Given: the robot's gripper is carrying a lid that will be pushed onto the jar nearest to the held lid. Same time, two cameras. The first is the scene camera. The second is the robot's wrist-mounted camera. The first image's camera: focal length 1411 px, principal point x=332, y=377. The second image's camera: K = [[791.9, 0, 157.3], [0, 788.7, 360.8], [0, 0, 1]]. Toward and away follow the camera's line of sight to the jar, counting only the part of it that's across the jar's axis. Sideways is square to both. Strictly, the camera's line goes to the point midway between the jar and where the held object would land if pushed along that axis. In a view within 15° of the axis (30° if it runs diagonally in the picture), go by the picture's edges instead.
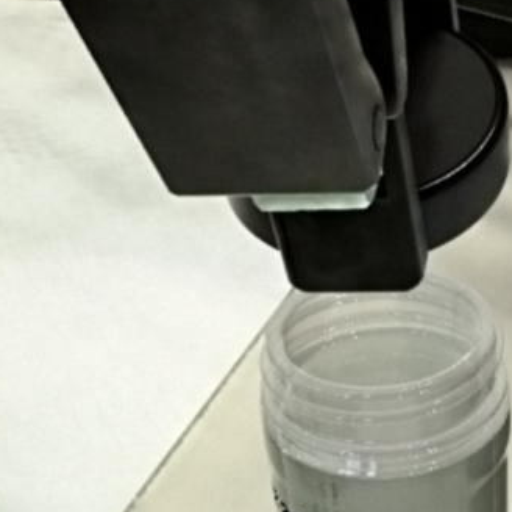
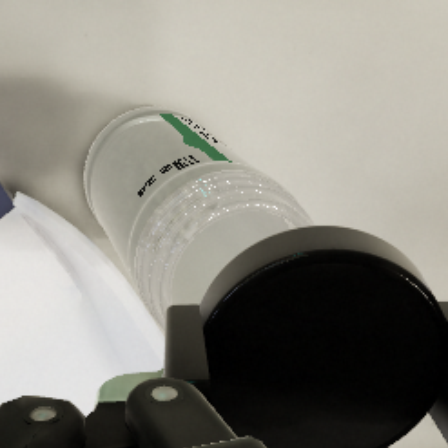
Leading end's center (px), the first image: x=365, y=161
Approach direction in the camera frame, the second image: [-0.24, -0.47, 0.85]
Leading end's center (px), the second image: x=312, y=337
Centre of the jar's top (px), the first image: x=379, y=324
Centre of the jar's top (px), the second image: x=245, y=285
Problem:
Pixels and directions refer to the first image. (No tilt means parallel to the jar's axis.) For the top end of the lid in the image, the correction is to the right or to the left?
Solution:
right
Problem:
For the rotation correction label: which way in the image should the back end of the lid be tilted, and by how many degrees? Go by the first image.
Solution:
Right, 1.7°
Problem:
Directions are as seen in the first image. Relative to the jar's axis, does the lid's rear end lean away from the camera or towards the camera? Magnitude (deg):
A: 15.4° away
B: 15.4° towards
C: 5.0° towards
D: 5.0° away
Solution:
B
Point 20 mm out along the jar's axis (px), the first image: x=372, y=230
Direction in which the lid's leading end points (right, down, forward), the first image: [0.10, 0.62, 0.78]
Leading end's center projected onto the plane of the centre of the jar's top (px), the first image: x=376, y=313
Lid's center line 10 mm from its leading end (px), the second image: x=319, y=361
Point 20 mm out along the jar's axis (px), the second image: x=275, y=320
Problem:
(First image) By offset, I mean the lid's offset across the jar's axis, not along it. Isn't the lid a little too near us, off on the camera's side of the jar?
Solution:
No
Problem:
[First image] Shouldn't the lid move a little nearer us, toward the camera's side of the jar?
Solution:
Yes
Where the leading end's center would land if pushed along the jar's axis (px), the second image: x=259, y=279
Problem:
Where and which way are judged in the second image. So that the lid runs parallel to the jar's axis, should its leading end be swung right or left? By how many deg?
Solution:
Left, 12.8°
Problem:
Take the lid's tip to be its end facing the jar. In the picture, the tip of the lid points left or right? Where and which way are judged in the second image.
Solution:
right
